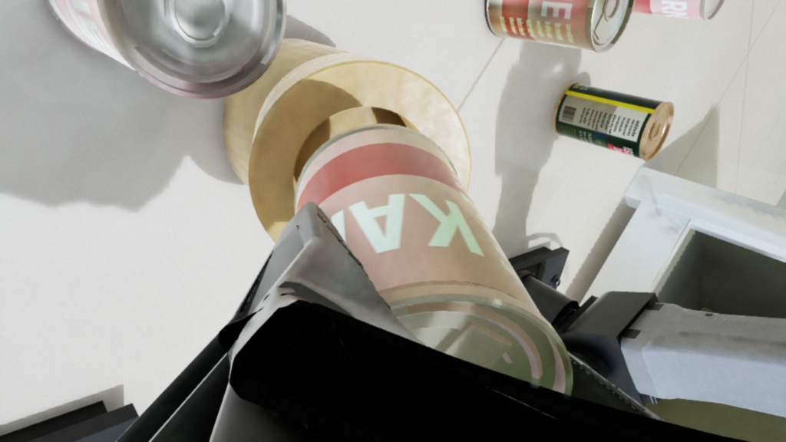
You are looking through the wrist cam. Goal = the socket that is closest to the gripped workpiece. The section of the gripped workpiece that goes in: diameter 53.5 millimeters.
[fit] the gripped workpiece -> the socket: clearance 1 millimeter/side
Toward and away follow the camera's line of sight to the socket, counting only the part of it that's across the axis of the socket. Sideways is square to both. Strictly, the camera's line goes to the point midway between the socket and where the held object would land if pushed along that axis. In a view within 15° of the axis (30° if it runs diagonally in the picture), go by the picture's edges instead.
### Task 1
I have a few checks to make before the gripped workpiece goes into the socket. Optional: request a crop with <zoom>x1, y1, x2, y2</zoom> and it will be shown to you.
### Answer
<zoom>180, 20, 500, 340</zoom>
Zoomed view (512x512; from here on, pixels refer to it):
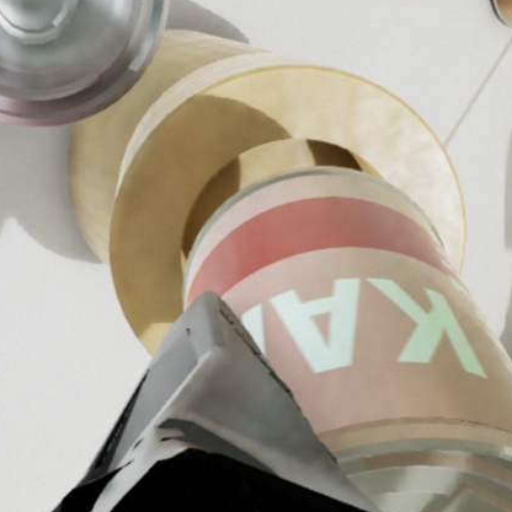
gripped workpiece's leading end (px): (317, 293)
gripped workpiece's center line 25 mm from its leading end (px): (332, 359)
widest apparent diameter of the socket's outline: 228 px
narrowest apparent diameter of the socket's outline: 215 px
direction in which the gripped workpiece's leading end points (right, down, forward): [-0.13, -0.49, 0.86]
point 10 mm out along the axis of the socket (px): (305, 267)
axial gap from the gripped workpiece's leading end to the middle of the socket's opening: 32.7 mm
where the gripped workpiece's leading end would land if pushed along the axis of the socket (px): (290, 247)
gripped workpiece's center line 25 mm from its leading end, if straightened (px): (347, 343)
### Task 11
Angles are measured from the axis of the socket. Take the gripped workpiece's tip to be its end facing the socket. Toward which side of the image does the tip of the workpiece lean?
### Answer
Right
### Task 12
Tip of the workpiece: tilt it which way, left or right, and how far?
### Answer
8° to the left
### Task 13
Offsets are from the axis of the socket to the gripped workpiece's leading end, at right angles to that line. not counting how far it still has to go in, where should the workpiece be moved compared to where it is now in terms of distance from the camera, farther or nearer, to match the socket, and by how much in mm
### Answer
farther, 2.5 mm
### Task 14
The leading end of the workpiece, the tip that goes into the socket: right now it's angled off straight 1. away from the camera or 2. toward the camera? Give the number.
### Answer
2
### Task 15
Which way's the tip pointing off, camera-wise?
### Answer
Toward the camera.
